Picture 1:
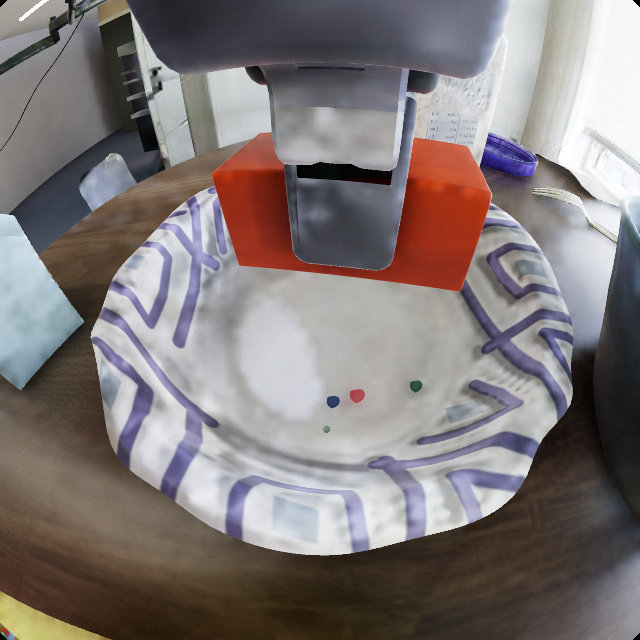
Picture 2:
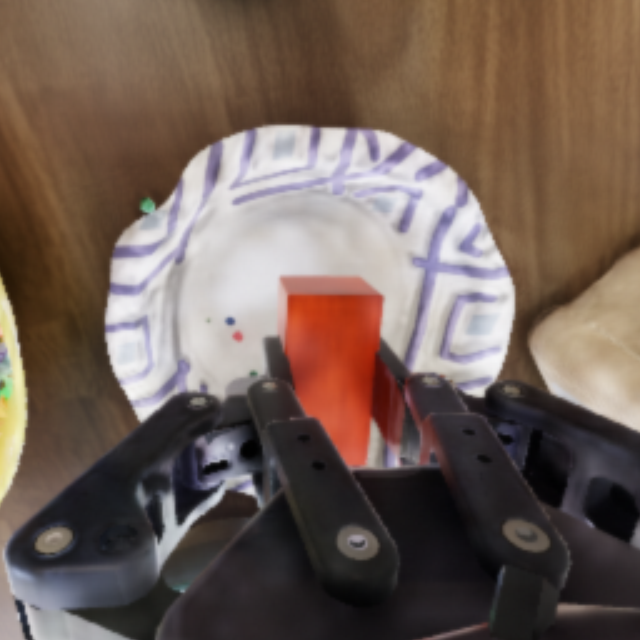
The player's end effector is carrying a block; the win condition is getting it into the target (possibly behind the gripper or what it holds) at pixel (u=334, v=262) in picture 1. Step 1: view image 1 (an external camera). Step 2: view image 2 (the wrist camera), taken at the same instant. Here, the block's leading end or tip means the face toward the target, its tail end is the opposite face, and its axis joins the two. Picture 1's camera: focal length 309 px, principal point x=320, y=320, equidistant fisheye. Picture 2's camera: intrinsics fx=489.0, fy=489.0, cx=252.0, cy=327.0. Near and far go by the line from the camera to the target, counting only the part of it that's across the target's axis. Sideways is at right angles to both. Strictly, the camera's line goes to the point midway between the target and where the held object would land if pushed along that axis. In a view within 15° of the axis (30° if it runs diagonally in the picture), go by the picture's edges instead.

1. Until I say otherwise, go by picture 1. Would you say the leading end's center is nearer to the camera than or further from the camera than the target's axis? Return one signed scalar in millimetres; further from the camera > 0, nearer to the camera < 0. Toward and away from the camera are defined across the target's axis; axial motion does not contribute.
2
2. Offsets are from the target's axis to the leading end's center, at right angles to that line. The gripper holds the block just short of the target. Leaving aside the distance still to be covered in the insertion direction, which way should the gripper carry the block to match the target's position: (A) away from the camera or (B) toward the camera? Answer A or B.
B
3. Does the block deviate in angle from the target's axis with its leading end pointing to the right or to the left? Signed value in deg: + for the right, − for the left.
3
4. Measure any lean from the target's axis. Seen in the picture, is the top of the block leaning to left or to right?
left
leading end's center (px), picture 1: x=353, y=243
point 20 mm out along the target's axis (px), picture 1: x=336, y=201
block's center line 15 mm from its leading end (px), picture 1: x=353, y=197
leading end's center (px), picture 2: x=315, y=354
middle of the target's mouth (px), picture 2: x=305, y=336
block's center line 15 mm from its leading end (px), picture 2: x=322, y=369
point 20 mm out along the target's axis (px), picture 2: x=314, y=358
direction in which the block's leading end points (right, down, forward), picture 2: [-0.05, -0.31, 0.95]
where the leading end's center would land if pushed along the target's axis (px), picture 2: x=312, y=348
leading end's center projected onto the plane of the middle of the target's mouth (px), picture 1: x=352, y=257
